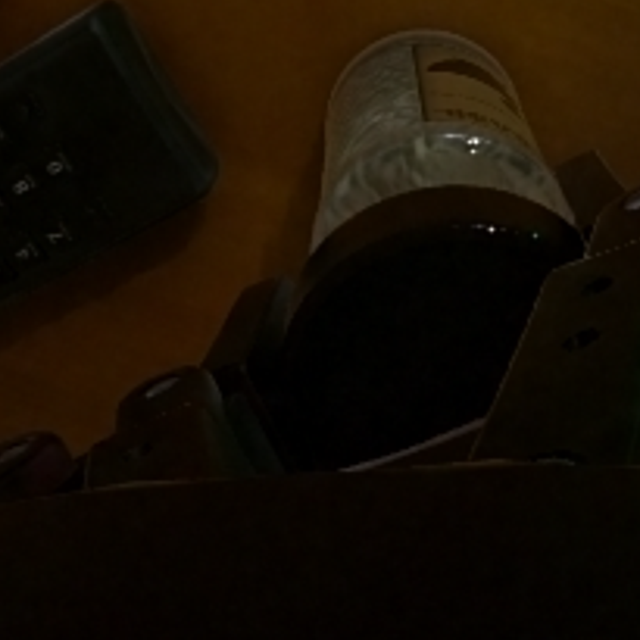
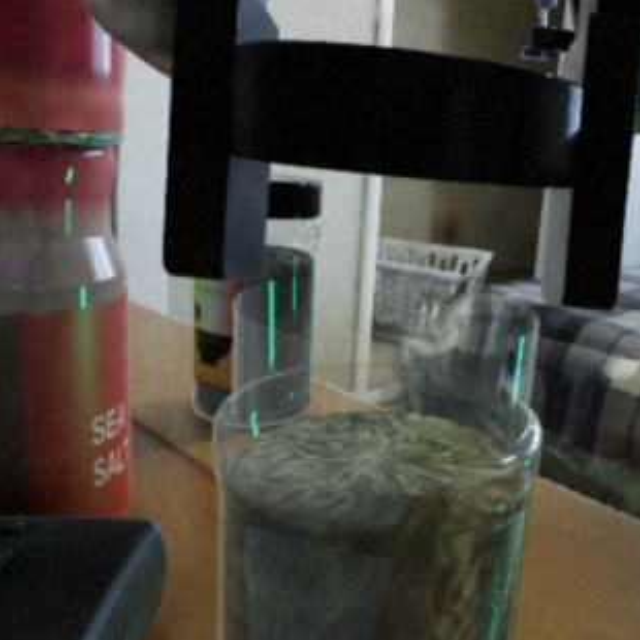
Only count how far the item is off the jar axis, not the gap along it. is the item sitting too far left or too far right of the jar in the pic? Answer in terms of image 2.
too far right
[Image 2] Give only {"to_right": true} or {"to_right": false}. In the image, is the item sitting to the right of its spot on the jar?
{"to_right": true}
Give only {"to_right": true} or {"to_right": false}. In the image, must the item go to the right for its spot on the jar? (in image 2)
{"to_right": false}
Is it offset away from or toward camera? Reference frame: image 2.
Away
